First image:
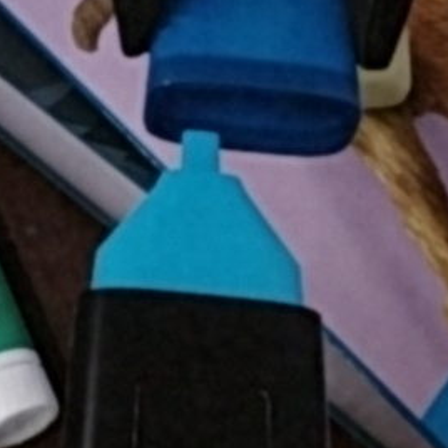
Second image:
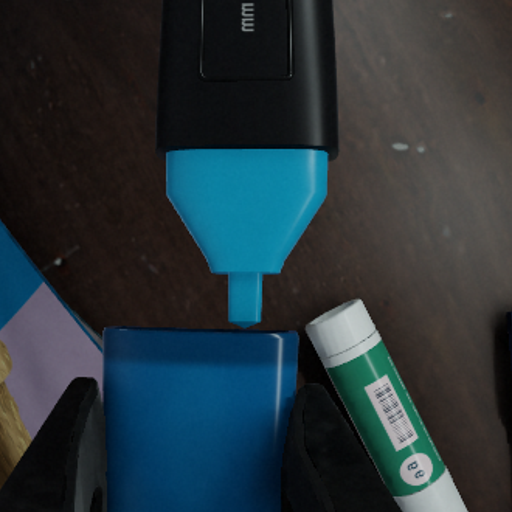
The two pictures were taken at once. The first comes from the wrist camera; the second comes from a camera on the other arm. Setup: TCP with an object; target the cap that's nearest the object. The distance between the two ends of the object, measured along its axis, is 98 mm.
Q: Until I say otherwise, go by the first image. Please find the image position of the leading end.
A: (200, 131)

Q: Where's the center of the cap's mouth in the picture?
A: (251, 121)

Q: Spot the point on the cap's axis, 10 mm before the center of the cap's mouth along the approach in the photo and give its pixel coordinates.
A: (252, 189)

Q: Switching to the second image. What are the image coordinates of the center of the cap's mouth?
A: (201, 330)

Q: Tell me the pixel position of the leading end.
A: (244, 328)

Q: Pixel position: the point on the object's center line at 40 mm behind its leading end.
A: (247, 62)

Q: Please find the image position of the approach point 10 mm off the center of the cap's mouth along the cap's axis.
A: (203, 260)

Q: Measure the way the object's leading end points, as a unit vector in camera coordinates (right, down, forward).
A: [-0.03, 0.96, -0.28]

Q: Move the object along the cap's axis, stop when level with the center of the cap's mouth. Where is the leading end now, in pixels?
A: (244, 330)

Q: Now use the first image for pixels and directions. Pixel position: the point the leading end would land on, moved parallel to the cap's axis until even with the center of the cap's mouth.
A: (200, 129)

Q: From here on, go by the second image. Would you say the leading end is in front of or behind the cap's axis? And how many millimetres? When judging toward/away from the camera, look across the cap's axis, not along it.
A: Behind, 2 mm

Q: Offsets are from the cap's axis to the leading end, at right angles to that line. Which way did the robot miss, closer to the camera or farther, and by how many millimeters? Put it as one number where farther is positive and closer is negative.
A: +2 mm

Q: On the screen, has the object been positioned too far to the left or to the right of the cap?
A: It has been positioned too far to the right.

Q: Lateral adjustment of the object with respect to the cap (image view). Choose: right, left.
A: Left

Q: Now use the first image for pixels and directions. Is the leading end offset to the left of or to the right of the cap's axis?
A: Left

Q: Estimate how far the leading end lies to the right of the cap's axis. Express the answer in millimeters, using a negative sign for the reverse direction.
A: -6
